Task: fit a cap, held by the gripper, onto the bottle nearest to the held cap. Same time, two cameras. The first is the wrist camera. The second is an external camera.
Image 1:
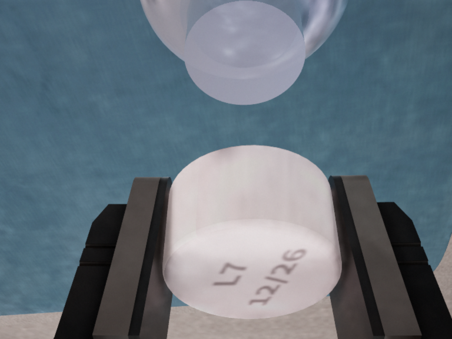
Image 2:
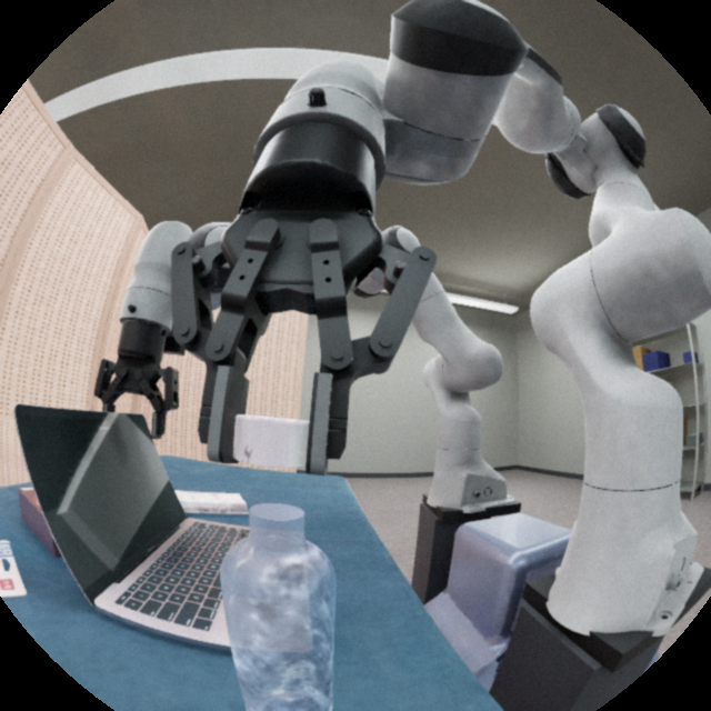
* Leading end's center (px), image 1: (249, 202)
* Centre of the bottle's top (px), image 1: (244, 57)
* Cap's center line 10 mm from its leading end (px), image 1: (251, 244)
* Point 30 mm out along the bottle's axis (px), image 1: (246, 156)
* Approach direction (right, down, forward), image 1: [0.01, -0.72, 0.69]
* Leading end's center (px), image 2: (272, 460)
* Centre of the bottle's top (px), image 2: (277, 511)
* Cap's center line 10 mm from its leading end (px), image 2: (273, 436)
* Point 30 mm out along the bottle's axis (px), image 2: (279, 449)
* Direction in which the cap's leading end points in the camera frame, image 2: [-0.07, 0.98, -0.20]
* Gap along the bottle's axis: 27.3 mm
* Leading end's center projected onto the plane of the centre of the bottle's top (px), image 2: (270, 522)
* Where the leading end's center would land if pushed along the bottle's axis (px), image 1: (247, 113)

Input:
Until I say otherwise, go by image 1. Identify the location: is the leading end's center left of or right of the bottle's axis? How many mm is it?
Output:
0.3 mm right

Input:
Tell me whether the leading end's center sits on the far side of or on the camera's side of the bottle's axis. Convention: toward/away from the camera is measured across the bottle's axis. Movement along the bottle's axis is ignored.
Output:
Far side

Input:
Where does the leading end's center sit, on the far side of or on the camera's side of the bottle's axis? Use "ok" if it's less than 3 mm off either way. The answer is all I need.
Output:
Far side

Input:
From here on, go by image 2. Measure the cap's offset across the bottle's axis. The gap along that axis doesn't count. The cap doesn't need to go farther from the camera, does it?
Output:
Yes, it does.

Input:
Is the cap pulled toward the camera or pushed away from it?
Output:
pulled
